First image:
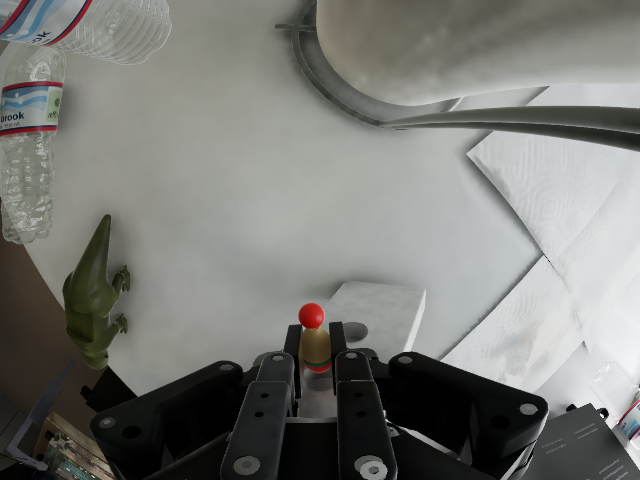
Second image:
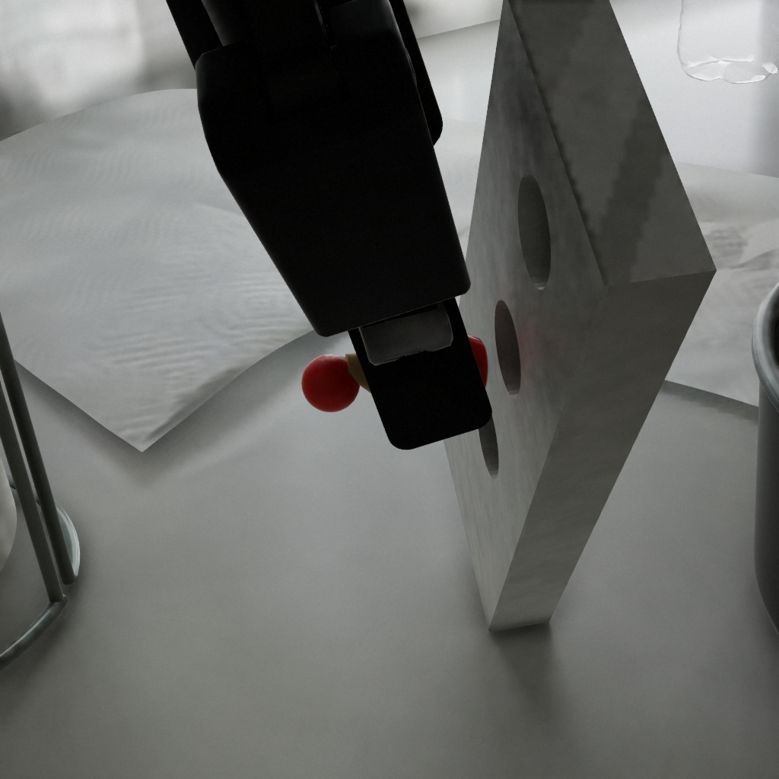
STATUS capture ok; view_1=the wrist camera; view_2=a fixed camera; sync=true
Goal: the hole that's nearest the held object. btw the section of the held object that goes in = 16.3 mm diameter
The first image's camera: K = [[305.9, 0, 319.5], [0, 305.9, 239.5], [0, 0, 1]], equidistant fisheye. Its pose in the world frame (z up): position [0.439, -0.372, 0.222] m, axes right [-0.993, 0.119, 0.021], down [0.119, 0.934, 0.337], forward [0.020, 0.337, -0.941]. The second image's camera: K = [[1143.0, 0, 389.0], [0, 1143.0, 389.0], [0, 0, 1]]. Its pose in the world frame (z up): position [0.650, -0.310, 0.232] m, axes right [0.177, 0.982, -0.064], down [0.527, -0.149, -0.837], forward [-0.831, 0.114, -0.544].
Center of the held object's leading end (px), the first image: (319, 364)
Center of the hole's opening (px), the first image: (321, 376)
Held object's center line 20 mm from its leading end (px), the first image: (315, 338)
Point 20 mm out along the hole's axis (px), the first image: (316, 347)
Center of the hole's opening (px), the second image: (507, 349)
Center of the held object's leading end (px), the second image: (481, 367)
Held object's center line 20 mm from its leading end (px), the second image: (388, 368)
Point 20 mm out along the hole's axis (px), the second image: (414, 363)
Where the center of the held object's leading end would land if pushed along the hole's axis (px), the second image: (507, 363)
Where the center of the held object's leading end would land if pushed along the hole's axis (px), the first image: (320, 372)
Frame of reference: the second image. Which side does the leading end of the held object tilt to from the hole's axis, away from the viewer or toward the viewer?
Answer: Away
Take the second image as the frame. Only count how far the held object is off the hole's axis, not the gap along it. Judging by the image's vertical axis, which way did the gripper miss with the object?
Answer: Down
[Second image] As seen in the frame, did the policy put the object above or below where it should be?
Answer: Below
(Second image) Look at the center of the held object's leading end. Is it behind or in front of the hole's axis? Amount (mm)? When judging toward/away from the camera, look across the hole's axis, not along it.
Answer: 1.6 mm behind
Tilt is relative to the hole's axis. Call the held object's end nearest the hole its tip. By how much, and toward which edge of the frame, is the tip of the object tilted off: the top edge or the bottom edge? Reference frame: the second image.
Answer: 8° toward the bottom edge
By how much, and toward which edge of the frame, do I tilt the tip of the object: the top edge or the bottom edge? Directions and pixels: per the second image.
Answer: 8° toward the top edge
